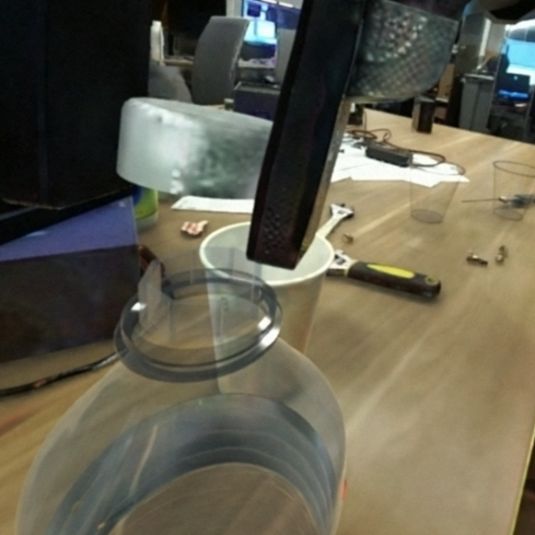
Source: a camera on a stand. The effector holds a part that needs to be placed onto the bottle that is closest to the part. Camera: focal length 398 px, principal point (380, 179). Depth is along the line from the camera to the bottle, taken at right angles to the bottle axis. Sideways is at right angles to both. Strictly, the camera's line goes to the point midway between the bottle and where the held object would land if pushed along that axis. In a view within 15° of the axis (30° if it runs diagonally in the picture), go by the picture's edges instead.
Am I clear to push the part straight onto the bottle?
Not yet. Tilt the part's tail end 7° left and 6° toward the camera, pivoting on its bottom. Then guide it straight on.
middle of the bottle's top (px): (205, 272)
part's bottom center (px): (205, 177)
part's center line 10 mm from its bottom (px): (213, 120)
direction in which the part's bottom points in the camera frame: [-0.21, 0.97, 0.15]
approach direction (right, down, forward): [-0.14, 0.95, 0.29]
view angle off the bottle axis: 59°
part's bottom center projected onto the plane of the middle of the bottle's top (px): (203, 272)
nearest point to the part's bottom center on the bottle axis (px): (207, 177)
